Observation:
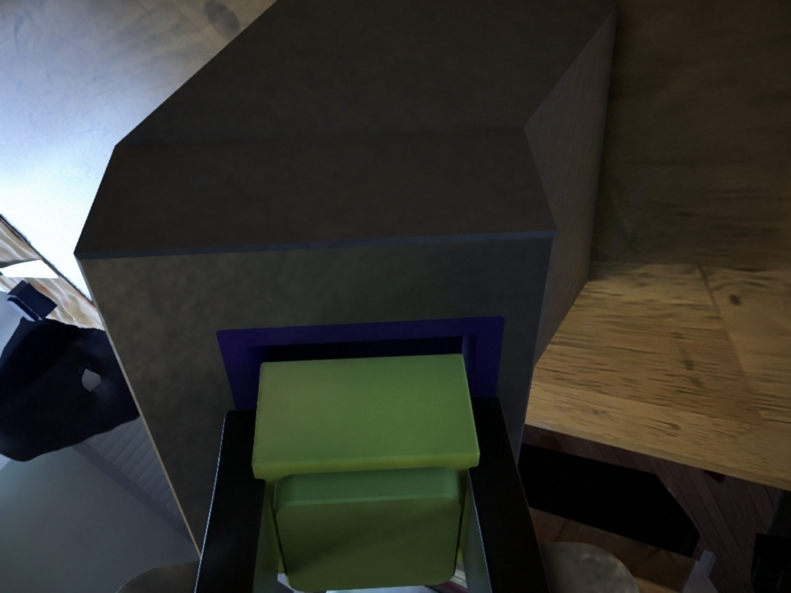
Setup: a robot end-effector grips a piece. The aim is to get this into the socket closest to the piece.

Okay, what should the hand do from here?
It's lined up and straight, so push it straight in.

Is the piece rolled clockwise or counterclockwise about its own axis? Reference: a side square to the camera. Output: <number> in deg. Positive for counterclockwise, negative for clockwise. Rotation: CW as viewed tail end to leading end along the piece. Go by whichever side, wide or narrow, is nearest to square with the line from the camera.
0

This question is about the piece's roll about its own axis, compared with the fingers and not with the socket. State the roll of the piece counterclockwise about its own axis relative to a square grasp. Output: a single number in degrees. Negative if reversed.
0

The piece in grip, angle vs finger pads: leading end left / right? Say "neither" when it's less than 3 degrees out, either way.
neither

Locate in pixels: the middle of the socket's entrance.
[367, 411]

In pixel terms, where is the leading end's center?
[365, 419]

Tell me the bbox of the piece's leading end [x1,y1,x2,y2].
[260, 352, 463, 476]

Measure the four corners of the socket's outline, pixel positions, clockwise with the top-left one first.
[245, 346], [477, 335], [466, 465], [275, 475]

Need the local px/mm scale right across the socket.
5.8

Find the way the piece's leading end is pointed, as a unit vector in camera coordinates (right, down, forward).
[-0.06, -0.68, 0.73]

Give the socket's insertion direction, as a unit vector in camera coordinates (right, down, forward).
[-0.05, -0.69, 0.72]

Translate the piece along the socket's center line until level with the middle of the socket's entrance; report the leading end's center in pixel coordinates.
[364, 411]

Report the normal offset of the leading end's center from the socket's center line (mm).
0.4 mm
